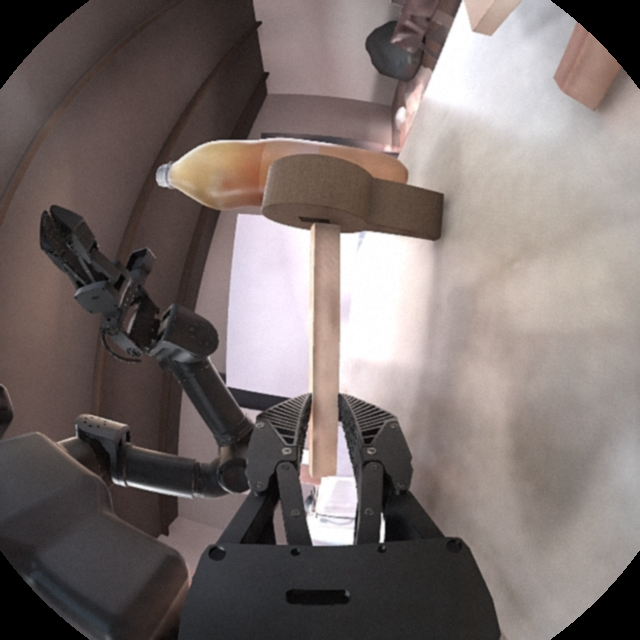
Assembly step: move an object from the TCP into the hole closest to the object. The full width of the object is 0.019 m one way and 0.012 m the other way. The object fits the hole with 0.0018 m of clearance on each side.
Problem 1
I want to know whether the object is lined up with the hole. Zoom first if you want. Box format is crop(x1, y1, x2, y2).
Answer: crop(250, 210, 370, 330)
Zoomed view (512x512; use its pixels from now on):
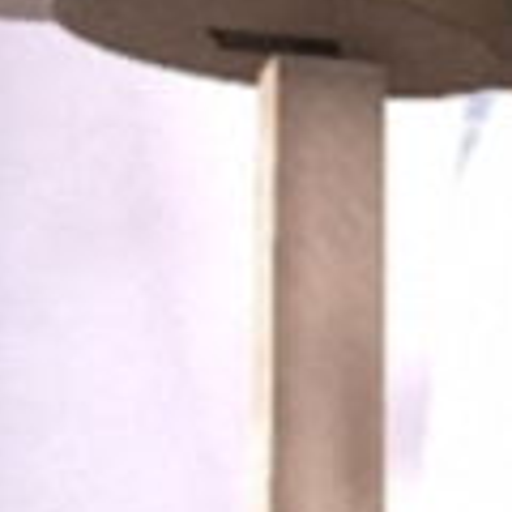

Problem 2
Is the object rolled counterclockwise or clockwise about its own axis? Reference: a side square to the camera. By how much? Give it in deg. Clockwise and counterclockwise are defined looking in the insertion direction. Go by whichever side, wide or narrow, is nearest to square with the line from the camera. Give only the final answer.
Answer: clockwise, 16.3°

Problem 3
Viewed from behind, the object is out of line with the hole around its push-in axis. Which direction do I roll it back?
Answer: Counterclockwise

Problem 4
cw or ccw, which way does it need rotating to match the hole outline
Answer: ccw

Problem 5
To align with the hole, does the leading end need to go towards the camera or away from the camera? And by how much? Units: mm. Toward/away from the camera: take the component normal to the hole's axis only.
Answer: Hard to tell from this view: somewhere between 13.0 mm towards and 1.0 mm away. I'd look again from closer, or from another side.

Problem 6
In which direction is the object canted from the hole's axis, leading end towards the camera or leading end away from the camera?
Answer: away

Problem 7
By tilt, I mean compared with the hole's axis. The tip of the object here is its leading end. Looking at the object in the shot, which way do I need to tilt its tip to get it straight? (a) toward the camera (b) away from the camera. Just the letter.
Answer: a

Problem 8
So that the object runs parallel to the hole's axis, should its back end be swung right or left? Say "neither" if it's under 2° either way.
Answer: left

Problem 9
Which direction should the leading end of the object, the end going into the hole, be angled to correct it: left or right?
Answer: right

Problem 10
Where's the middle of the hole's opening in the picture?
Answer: [277, 45]

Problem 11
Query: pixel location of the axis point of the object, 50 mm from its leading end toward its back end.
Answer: [318, 355]

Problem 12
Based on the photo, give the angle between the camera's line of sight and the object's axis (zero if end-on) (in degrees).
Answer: 69.1°

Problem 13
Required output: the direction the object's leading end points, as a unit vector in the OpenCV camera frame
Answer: [0.01, -1.00, 0.02]

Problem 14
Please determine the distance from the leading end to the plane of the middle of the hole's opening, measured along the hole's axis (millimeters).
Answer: 3.0 mm

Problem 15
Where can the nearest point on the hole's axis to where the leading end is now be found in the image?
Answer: [275, 61]

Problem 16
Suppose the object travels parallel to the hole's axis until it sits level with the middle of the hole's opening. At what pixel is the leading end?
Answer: [323, 54]
